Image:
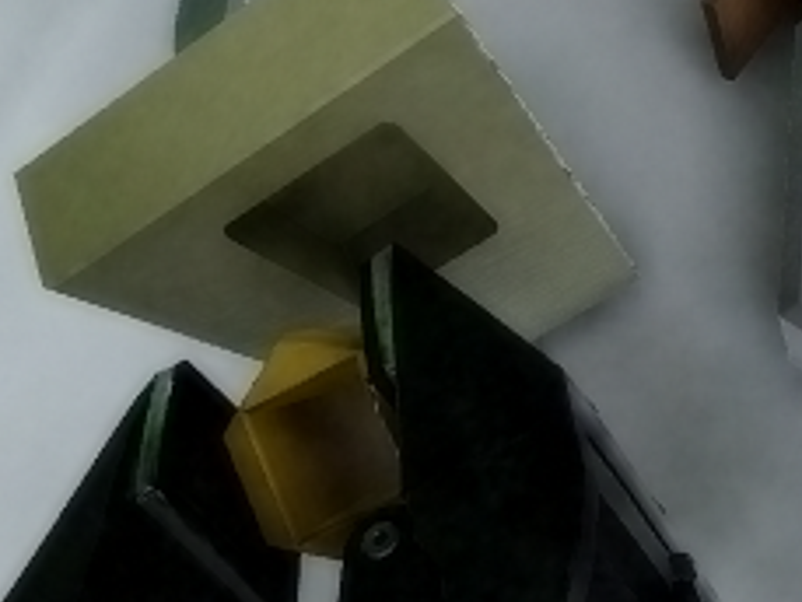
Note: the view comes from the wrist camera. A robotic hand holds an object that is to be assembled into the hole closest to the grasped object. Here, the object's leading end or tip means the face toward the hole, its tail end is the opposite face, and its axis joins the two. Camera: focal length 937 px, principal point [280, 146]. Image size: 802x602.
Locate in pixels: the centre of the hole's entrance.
[376, 230]
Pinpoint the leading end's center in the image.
[342, 326]
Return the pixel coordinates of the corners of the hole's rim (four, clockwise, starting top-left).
[215, 232], [390, 116], [503, 228], [367, 311]
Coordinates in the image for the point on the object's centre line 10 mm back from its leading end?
[372, 390]
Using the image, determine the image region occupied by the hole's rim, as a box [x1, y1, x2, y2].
[215, 116, 503, 311]
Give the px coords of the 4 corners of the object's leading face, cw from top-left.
[255, 344], [293, 324], [405, 312], [377, 327]
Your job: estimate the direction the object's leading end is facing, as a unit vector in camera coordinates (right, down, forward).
[-0.41, -0.86, 0.31]
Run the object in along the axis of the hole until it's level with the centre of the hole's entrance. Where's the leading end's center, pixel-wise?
[316, 269]
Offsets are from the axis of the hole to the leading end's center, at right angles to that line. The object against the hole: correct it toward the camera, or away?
toward the camera
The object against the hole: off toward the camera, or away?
away
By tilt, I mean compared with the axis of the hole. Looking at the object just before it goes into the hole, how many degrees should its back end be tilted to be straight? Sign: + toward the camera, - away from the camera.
+15°
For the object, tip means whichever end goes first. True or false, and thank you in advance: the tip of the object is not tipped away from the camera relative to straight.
True
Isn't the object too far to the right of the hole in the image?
No
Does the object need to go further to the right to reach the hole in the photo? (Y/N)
Y
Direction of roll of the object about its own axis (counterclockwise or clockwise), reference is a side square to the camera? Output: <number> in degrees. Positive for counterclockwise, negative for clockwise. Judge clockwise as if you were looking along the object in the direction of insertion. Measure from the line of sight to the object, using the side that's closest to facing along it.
19
